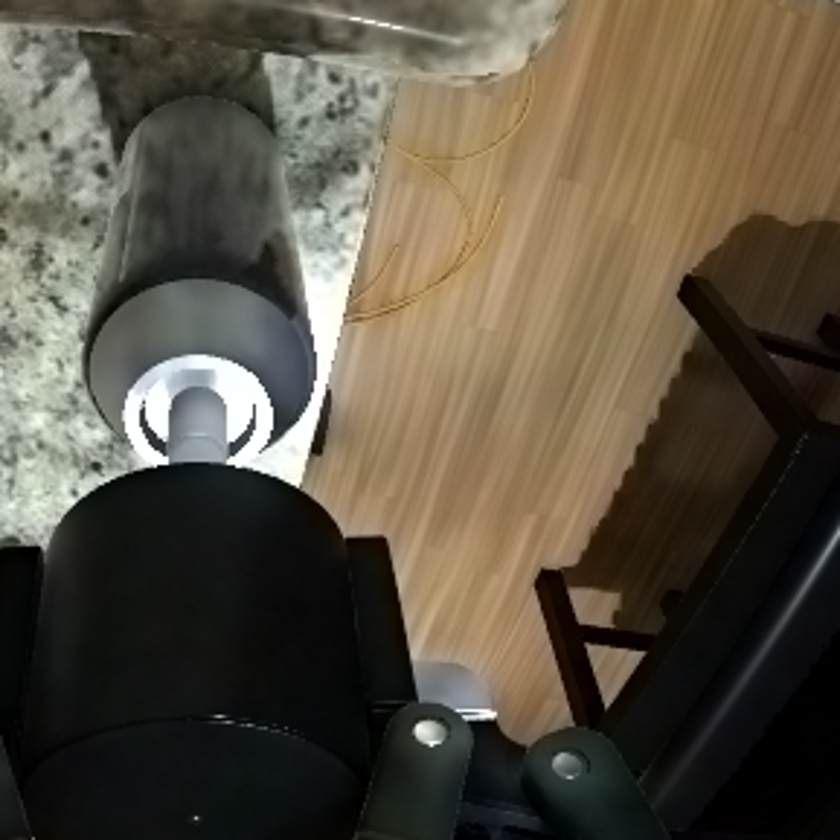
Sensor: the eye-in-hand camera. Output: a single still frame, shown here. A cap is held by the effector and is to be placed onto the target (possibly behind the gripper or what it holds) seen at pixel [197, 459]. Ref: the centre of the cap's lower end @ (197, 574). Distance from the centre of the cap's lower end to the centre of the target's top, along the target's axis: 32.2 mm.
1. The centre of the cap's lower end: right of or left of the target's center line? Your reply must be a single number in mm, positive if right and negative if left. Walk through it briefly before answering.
Leading end at (197, 574), target at (197, 459)
Gap along the axis ≈ 32.2 mm
Pushed straight on, it lands at (199, 461)
Its miss has a component of 2.5 px right
Scale that way ≈ 5.21 px/mm
Offset = 2.5 / 5.21 = 0.5 mm
Answer: 0.5

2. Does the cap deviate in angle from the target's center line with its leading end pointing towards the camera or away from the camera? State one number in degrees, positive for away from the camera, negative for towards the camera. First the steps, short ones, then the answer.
Leading end at (197, 574)
30 mm back along its center line: (195, 722)
If it were straight, that would be at (195, 711)
The difference has a component of 12.3 px away from the camera
At about 4.26 px/mm, that's 12.3 / 4.26 = 2.9 mm
Its back end leans asin(2.9 / 30) = 6° that way, so its leading end points towards the camera
Answer: -6

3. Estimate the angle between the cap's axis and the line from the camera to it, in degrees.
48

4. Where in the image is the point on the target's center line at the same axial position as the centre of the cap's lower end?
(195, 572)
